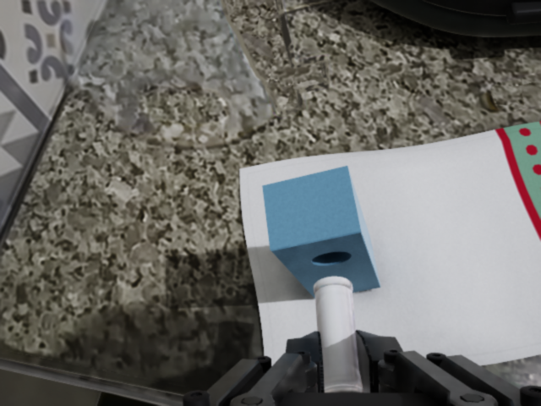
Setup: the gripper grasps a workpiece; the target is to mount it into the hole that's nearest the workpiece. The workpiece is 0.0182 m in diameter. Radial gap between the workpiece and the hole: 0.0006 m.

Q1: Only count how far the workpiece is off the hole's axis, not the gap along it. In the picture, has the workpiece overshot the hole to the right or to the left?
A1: It has overshot to the left.
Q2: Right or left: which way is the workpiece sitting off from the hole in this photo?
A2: left
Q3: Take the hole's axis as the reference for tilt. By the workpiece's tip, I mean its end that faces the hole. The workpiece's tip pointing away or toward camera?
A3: away
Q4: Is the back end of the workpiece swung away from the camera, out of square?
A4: No
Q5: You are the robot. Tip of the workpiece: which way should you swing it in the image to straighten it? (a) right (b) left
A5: b
